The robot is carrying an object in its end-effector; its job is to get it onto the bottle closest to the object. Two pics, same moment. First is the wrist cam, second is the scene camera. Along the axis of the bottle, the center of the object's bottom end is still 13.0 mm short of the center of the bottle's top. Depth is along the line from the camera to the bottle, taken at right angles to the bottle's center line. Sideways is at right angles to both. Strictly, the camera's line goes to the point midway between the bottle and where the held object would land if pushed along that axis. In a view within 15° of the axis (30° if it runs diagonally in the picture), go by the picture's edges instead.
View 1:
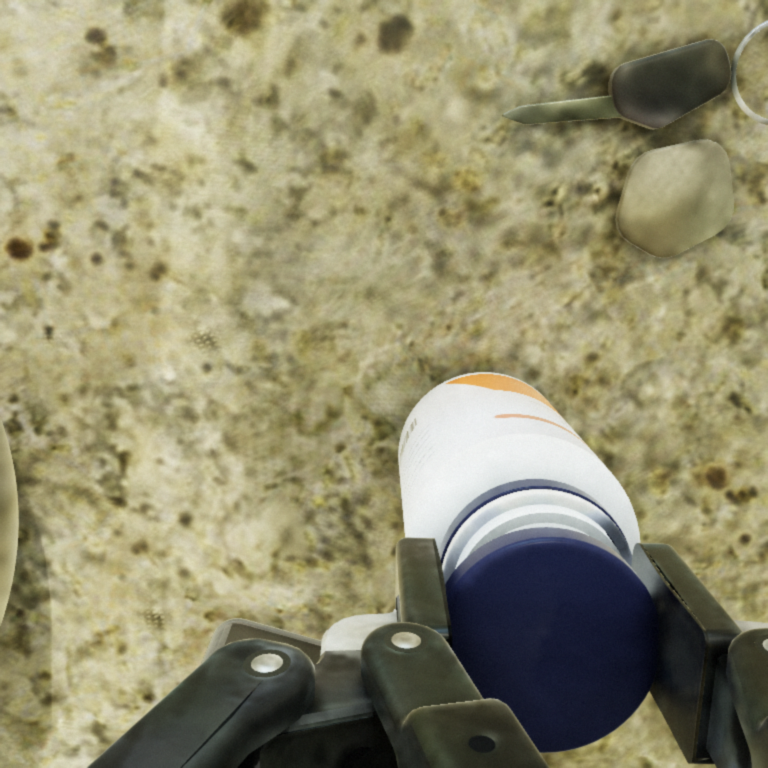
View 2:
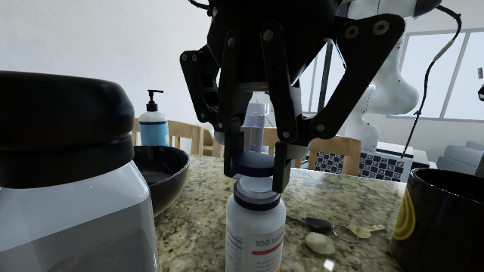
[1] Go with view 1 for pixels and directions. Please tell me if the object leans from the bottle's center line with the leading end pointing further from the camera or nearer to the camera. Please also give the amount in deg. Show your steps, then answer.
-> If it were straight, the object would be seen about 28° from end-on
It's seen about 26° from end-on
Its tail end leans 28 - 26 = 2° nearer to the camera, so its leading end points further from the camera
Answer: further, 2 degrees

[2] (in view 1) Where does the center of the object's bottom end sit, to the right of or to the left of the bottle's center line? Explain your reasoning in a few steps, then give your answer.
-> Leading end at (541, 632), bottle at (542, 595)
Gap along the axis ≈ 13.0 mm
Pushed straight on, it lands at (529, 600)
Its miss has a component of 14.7 px to the left
Scale that way ≈ 5.3 px/mm
Offset = 14.7 / 5.3 = 2.8 mm
Answer: left

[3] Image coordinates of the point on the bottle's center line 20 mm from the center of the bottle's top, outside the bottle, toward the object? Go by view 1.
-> (564, 646)

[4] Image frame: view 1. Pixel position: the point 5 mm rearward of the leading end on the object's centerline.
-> (547, 645)

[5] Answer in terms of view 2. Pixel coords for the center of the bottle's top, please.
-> (257, 181)

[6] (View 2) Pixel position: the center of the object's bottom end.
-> (254, 166)

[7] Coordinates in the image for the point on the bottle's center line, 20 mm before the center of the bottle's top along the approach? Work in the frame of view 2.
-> (258, 158)

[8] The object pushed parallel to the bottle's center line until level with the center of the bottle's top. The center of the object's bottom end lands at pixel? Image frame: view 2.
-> (253, 181)
